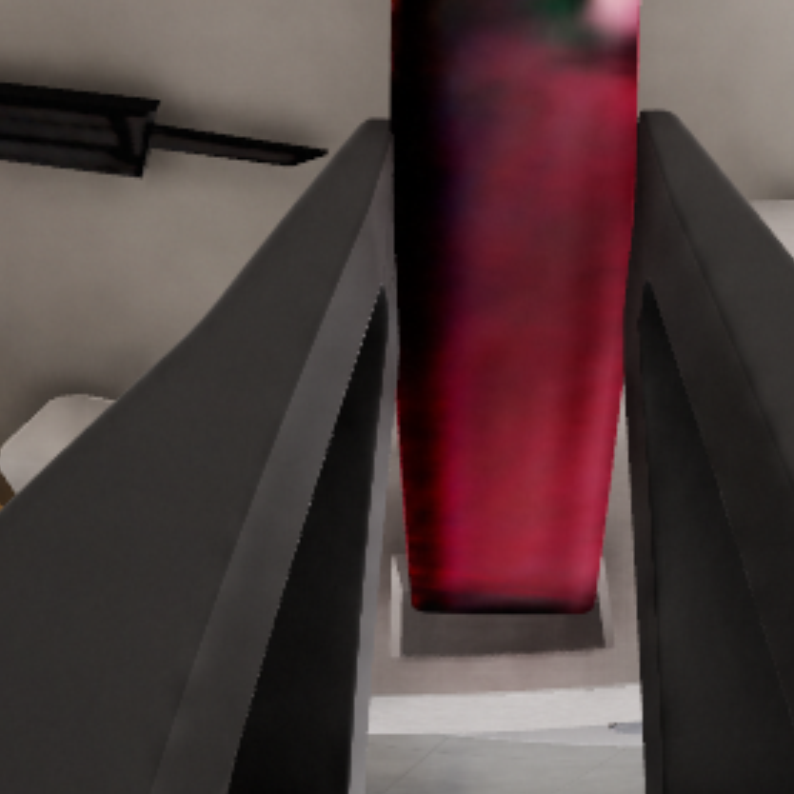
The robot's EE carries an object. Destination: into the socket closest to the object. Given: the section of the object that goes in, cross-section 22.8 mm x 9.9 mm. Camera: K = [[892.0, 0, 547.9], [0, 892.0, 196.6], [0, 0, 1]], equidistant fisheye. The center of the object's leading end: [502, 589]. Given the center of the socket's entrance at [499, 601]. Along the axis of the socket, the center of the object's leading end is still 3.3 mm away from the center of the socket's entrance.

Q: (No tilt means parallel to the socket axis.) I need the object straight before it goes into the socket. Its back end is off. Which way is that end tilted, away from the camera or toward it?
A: Away from the camera.
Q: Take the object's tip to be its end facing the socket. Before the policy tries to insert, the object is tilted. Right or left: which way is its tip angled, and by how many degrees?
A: Left, 2 degrees
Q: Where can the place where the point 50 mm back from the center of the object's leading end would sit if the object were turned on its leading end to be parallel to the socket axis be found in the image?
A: [489, 314]
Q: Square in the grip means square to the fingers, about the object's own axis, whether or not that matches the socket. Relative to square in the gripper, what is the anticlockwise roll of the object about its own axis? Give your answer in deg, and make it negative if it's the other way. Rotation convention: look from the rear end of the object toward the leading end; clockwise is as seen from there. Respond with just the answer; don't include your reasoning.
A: 0
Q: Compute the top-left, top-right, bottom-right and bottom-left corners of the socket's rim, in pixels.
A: [392, 554], [602, 545], [615, 647], [389, 658]
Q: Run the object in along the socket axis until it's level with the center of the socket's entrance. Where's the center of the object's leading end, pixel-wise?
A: [503, 600]
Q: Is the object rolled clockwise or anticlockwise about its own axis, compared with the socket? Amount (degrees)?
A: Clockwise, 3 deg
